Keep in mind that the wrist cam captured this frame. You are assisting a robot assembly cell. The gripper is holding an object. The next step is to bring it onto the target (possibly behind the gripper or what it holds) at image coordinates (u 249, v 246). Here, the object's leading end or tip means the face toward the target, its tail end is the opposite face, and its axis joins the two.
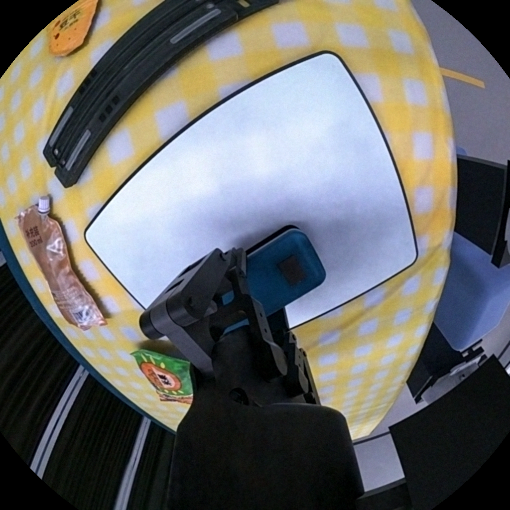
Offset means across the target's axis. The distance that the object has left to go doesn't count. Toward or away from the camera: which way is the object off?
Away from the camera
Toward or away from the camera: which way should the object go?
Toward the camera
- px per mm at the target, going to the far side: 1.0
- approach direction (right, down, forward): [0.01, -0.46, 0.89]
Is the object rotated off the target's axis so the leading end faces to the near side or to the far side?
far side
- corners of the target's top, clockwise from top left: (79, 235), (333, 45), (420, 260), (204, 362)
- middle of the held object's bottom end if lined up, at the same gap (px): (249, 251)
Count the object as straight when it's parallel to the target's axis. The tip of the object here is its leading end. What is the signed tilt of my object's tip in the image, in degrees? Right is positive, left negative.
-7°
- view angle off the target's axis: 25°
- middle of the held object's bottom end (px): (253, 278)
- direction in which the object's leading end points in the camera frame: [-0.11, -0.41, 0.91]
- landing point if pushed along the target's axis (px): (253, 272)
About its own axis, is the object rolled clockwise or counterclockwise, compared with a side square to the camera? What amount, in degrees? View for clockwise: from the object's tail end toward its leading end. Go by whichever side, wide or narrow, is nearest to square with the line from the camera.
22° counterclockwise
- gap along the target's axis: 11.1 mm
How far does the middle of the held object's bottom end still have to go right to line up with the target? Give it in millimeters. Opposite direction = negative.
-4.9
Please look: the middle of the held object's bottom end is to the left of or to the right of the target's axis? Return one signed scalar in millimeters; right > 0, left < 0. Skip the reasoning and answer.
+4.9
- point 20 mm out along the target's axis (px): (248, 256)
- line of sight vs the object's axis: 31°
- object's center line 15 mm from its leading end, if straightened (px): (253, 288)
